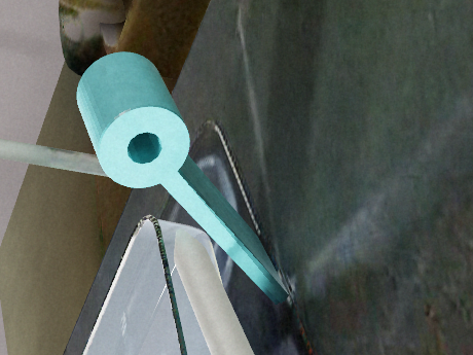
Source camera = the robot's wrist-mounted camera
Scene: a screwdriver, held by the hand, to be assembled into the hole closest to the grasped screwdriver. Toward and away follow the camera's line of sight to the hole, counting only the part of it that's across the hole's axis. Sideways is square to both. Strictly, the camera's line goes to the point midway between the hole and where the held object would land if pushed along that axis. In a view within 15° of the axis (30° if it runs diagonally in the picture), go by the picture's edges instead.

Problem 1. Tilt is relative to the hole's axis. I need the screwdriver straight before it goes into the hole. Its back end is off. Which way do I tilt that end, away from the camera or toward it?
Away from the camera.

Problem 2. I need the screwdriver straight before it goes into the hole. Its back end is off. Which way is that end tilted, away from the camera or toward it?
Toward the camera.

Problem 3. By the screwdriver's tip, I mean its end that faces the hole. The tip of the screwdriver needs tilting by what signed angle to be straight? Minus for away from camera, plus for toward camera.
+5°
